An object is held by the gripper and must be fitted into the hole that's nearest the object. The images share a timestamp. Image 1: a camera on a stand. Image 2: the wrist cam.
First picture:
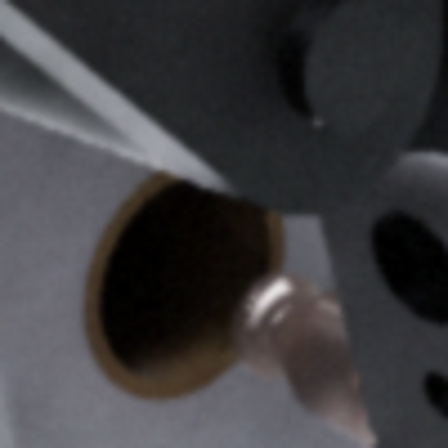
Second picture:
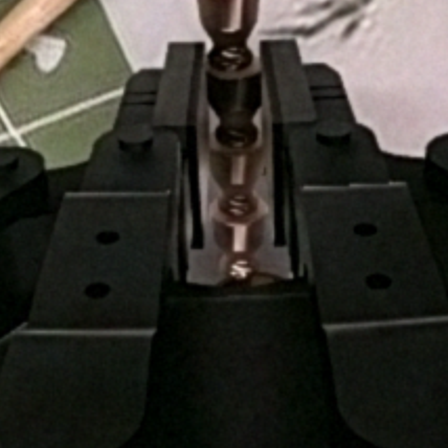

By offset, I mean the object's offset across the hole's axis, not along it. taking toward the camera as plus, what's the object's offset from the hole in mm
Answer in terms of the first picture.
-4.2 mm
